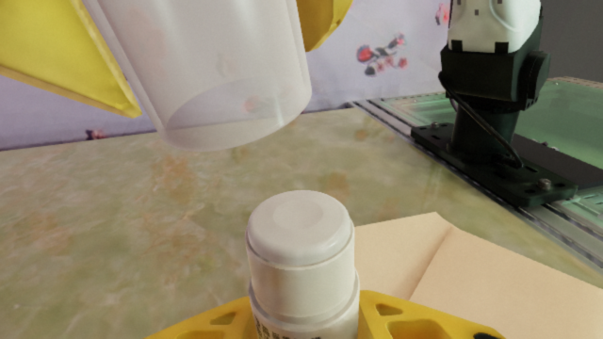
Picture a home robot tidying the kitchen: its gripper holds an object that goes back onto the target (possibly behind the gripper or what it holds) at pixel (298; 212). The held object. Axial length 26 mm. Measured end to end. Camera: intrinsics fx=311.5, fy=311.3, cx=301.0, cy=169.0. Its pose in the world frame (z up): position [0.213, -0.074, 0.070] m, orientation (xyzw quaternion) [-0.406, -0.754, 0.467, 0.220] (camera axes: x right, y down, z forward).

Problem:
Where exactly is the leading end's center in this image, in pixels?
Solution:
(236, 106)
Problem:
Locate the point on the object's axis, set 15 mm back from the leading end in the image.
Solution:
(201, 8)
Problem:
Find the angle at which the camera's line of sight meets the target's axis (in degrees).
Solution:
54.3°
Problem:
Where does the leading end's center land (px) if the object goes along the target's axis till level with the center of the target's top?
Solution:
(252, 216)
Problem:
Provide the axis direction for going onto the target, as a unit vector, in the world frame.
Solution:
[0.00, 0.00, -1.00]
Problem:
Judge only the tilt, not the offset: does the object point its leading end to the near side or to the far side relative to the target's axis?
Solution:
Far side
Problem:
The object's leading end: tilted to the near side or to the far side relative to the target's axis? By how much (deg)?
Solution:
Far side, 9.5°
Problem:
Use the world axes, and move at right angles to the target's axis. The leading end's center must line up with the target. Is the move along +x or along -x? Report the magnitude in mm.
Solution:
-x, 5.8 mm
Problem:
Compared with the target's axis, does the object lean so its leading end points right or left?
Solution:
Right
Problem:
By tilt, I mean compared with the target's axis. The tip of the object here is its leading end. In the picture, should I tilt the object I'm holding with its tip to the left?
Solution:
Yes
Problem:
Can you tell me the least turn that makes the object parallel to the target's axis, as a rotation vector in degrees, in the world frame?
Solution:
[-1, -14, 0]
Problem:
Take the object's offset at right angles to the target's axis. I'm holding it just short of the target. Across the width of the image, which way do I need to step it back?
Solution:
To the right.
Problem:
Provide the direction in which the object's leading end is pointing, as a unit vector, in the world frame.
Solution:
[-0.24, 0.01, -0.97]
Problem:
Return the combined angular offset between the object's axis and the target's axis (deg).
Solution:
13.6°
